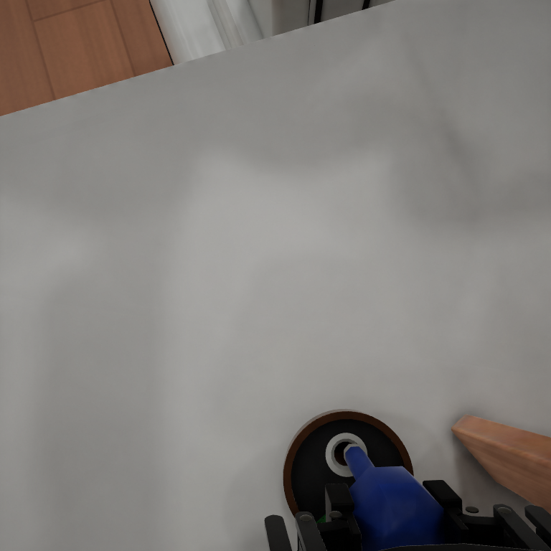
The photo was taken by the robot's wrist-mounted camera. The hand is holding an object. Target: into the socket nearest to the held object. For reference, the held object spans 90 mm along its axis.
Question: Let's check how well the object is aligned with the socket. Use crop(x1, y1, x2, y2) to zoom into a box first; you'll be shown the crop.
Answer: crop(300, 400, 400, 500)
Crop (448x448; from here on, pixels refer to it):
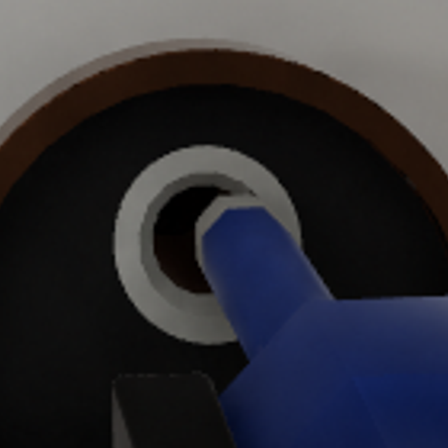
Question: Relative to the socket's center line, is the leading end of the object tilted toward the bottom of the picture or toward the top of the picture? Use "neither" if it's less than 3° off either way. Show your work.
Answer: Leading end at (234, 231)
50 mm back along its center line: (341, 411)
If it were straight, that would be at (317, 343)
The difference has a component of 68.8 px toward the bottom of the picture
At about 11.44 px/mm, that's 68.8 / 11.44 = 6.0 mm
Its rear end leans asin(6.0 / 50) = 7° that way, so its leading end points toward the top of the picture
Final answer: Up
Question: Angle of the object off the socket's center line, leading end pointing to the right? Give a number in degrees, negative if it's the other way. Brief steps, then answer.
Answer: Leading end at (234, 231)
50 mm back along its center line: (341, 411)
If it were straight, that would be at (317, 343)
The difference has a component of 22.9 px to the right
At about 10.74 px/mm, that's 22.9 / 10.74 = 2.1 mm
Its rear end leans asin(2.1 / 50) = 2° that way, so its leading end points to the left
Final answer: -2
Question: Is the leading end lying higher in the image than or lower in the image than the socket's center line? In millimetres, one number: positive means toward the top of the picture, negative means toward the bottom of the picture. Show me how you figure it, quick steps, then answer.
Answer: Leading end at (234, 231), socket at (207, 244)
Gap along the axis ≈ 1.6 mm
Pushed straight in, it lands at (232, 229)
Its miss has a component of 15.1 px toward the top of the picture
Scale that way ≈ 8.99 px/mm
Offset = 15.1 / 8.99 = 1.7 mm
Final answer: +1.7
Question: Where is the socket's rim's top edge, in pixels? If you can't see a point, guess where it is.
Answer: (206, 176)
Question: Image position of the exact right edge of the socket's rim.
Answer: (272, 244)
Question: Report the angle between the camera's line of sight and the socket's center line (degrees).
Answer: 14°
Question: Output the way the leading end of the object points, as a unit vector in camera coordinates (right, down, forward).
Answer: [-0.04, 0.04, 1.00]
